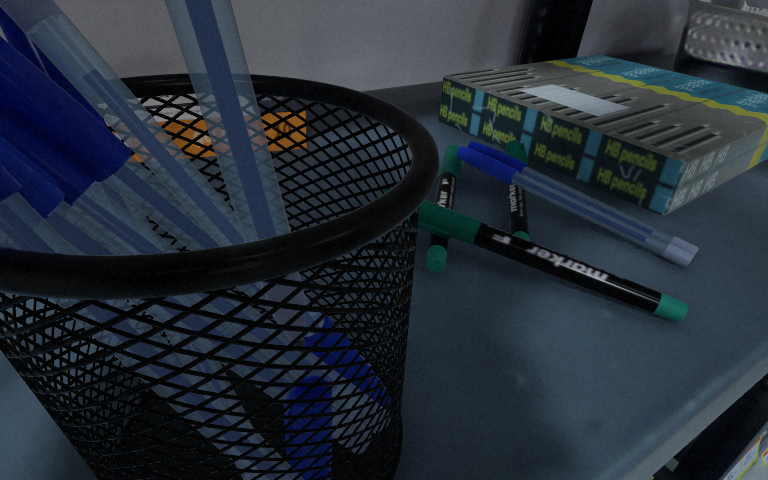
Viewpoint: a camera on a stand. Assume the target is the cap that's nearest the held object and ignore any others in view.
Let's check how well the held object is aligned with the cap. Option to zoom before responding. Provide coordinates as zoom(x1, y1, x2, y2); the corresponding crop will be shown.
zoom(210, 240, 450, 480)
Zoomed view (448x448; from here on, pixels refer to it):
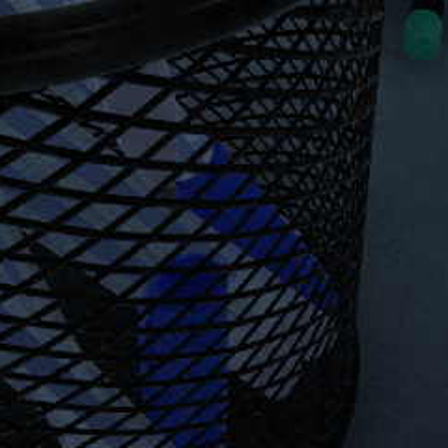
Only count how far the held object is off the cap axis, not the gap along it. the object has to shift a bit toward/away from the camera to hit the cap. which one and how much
away, 5 mm
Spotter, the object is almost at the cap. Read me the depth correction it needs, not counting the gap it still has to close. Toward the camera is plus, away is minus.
-5 mm
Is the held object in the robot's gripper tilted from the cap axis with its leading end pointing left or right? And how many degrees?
10° right
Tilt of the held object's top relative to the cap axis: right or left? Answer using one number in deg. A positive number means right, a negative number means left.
-10
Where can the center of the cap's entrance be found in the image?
(188, 281)
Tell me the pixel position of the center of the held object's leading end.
(174, 218)
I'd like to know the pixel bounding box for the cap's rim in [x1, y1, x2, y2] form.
[157, 257, 220, 307]
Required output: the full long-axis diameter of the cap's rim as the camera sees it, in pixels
63
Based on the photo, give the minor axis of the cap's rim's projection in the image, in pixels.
49
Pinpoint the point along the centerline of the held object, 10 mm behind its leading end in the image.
(154, 150)
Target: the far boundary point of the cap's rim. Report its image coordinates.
(187, 257)
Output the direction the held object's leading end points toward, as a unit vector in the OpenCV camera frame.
[0.10, 0.82, 0.56]
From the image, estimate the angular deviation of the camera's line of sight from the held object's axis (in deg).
44
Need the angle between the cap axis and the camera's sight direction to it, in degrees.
40
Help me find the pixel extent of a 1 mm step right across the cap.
8.4
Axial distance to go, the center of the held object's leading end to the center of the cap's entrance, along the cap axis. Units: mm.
16 mm
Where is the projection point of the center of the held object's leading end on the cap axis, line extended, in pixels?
(185, 184)
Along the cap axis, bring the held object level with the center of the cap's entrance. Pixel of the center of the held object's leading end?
(178, 317)
